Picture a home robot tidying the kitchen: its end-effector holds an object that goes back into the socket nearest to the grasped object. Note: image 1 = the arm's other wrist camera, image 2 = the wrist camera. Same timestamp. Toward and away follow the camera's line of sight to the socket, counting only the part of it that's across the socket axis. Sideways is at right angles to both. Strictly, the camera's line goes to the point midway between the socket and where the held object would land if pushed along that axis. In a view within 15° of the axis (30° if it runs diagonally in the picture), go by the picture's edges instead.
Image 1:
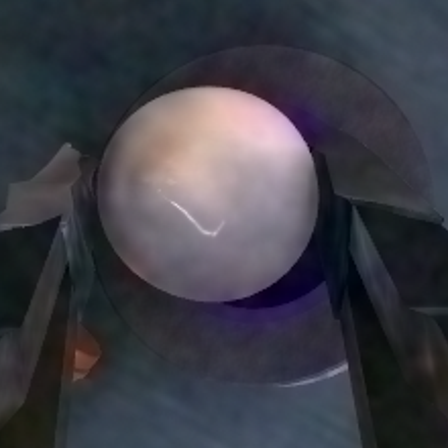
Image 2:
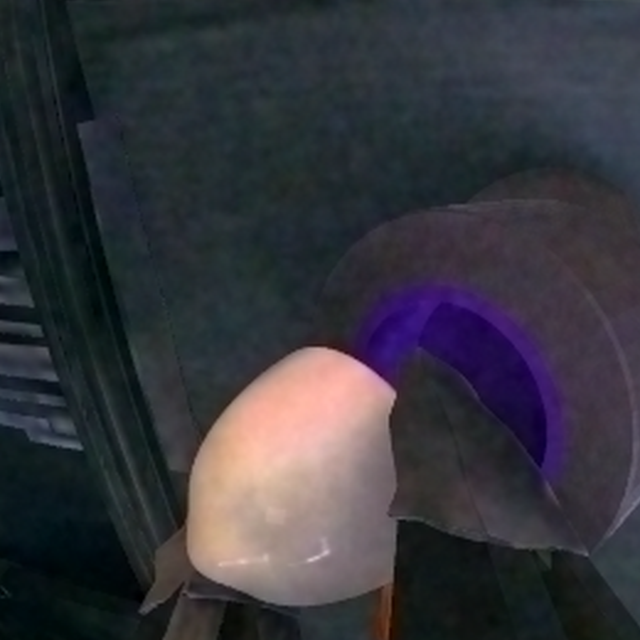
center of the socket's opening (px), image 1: (254, 209)
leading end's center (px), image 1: (216, 194)
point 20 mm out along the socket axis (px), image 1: (239, 189)
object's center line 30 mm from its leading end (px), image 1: (156, 181)
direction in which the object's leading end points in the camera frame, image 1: [0.31, 0.06, 0.95]
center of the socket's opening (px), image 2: (444, 413)
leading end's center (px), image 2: (357, 457)
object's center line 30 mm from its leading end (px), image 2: (203, 553)
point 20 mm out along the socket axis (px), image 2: (367, 451)
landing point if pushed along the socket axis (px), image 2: (427, 422)
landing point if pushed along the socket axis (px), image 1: (232, 212)
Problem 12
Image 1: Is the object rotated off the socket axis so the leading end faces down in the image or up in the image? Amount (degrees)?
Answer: up, 6.6°
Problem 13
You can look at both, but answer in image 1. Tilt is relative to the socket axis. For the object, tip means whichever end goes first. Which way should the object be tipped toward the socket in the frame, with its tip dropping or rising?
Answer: dropping
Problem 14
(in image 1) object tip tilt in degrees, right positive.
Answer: 7.6
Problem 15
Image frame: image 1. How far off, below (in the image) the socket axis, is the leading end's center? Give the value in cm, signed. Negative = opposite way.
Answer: 0.0
